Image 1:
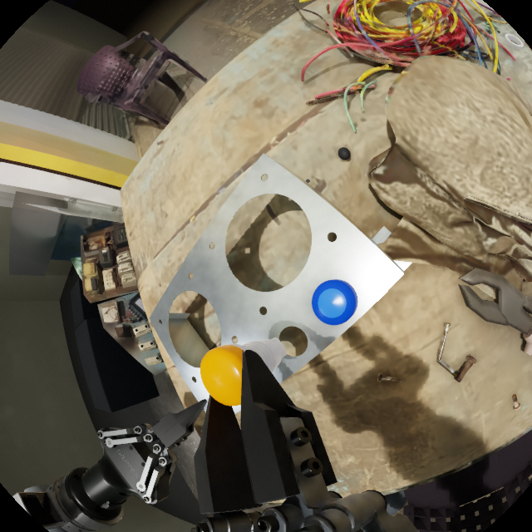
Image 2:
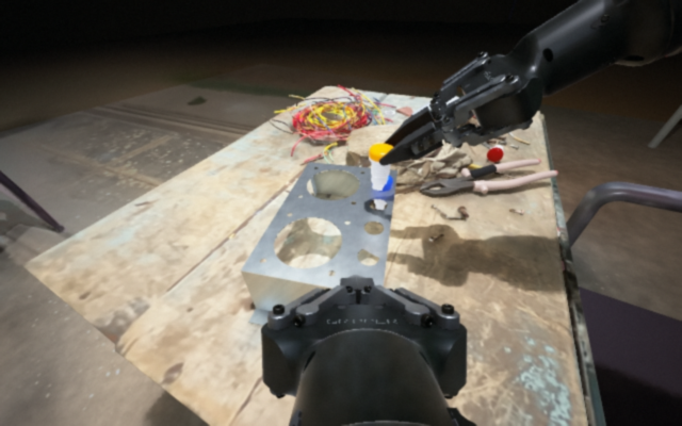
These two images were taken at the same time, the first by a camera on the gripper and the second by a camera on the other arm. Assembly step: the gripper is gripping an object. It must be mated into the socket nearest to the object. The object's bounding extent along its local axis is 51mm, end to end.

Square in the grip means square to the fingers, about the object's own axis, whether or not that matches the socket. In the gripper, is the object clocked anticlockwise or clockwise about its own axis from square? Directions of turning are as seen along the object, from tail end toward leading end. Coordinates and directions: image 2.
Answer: clockwise
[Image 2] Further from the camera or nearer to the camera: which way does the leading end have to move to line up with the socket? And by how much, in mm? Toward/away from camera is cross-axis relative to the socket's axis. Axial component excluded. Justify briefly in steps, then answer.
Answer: Image 2: leading end at (378, 187), socket at (378, 204)
Image 1: leading end at (274, 349), socket at (292, 341)
Let g be the gap along the axis, d the offset away from image 2's camera, and s the offset to the right in image 2
s ≈ -1.5 mm
In image 2 it looks 19.8 mm out along the axis: 0.77 g + 0.64 d = 19.8
In image 1 it looks 11.5 mm out along the axis: 0.46 g - 0.87 d - 0.2 s = 11.5
Solving: g = 25.3 mm, d = 0.5 mm
Answer: nearer, 0.5 mm
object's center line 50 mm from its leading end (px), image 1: (219, 380)
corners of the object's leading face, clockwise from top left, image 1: (261, 346), (278, 336), (288, 352), (270, 362)
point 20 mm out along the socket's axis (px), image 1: (279, 349)
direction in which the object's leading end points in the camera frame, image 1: [0.48, 0.03, 0.88]
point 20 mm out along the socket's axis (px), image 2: (379, 191)
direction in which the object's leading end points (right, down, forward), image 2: [0.02, 0.74, 0.67]
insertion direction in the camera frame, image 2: [0.03, 0.75, 0.66]
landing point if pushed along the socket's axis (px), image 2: (377, 204)
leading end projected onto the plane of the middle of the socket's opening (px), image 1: (291, 339)
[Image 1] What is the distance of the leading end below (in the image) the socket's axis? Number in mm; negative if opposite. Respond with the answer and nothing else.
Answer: -1.2
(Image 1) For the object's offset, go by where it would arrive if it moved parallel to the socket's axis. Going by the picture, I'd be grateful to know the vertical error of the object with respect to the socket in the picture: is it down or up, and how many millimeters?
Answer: Up, 1.2 mm
